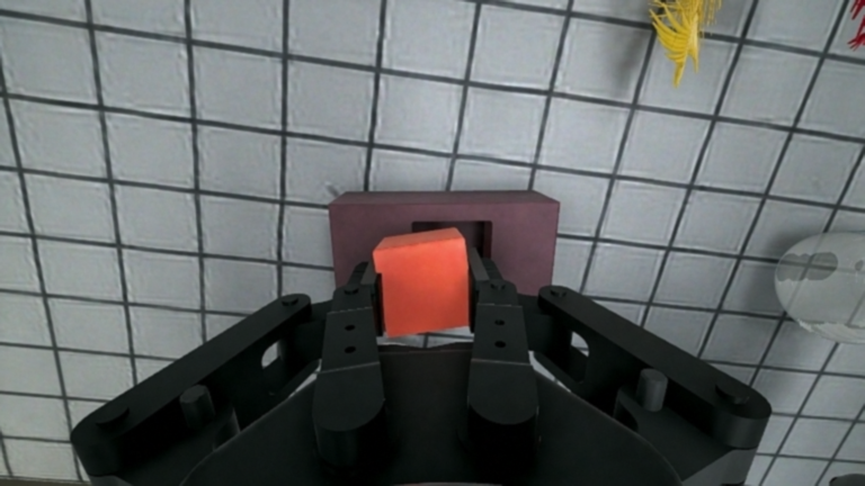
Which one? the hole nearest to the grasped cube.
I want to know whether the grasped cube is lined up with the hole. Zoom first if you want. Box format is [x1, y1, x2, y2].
[290, 150, 520, 380]
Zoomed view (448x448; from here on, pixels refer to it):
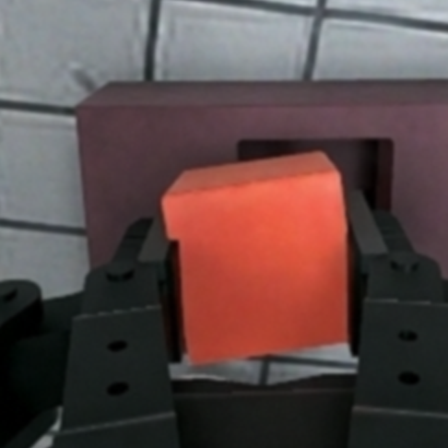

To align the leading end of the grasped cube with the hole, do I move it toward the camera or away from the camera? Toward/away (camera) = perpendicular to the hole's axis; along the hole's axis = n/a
toward

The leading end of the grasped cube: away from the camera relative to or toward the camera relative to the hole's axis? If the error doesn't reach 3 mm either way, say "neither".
neither

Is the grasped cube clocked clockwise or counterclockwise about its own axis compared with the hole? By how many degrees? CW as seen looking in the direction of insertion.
counterclockwise, 8°

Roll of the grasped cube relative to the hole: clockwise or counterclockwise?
counterclockwise

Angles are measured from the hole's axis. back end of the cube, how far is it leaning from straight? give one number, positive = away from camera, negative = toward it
-8°

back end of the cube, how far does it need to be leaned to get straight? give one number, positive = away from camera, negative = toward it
+8°

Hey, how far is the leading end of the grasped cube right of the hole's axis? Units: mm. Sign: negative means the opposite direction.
-13.2

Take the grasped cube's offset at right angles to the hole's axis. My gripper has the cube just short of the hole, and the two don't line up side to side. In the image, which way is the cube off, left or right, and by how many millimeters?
Left, 13.2 mm

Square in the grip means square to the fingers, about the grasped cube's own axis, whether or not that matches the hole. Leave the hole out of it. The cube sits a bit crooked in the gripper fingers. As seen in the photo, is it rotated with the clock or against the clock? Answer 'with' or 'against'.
against

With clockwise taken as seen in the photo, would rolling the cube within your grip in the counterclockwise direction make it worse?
Yes
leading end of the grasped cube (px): [263, 230]
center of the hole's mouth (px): [314, 214]
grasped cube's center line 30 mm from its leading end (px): [263, 263]
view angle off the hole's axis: 20°
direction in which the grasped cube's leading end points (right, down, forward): [-0.02, -0.15, 0.99]
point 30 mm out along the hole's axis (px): [325, 262]
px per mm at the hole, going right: 3.9
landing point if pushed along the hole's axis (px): [263, 225]
